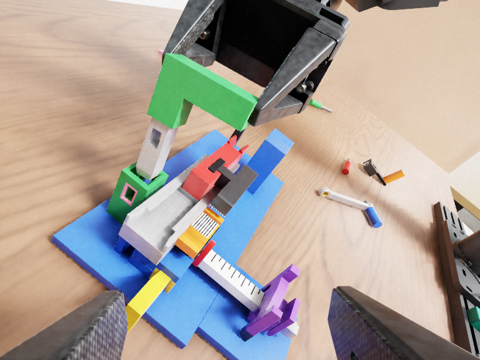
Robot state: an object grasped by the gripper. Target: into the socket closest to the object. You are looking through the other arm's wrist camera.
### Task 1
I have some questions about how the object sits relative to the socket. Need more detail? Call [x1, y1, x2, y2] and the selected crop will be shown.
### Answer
[90, 110, 200, 220]
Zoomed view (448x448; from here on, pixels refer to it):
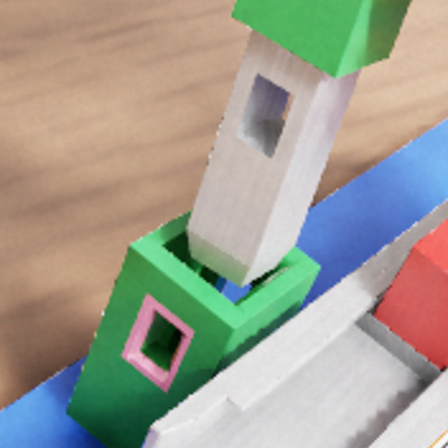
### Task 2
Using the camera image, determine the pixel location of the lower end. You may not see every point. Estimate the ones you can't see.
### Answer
x=232, y=262
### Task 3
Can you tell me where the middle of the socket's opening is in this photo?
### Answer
x=229, y=255
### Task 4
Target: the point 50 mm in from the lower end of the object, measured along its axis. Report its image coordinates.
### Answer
x=320, y=16
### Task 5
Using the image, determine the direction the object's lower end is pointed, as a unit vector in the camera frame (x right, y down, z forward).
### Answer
[-0.42, 0.79, 0.45]
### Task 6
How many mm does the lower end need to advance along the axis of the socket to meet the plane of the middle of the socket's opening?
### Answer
2 mm
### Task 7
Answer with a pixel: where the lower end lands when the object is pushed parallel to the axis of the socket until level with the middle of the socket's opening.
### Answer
x=229, y=269
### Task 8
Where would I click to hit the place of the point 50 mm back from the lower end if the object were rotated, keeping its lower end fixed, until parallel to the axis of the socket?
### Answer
x=330, y=50
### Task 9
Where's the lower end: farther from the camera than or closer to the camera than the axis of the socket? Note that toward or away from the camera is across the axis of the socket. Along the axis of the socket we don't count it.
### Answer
closer
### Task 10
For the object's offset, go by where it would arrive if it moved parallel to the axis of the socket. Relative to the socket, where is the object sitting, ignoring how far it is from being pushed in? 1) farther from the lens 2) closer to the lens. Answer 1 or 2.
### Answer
2
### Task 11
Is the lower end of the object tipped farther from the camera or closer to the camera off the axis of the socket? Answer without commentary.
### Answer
closer
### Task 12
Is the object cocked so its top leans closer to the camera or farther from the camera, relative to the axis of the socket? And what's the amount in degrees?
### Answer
farther, 10 degrees
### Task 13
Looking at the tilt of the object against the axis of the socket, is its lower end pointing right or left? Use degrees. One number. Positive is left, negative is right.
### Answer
-4
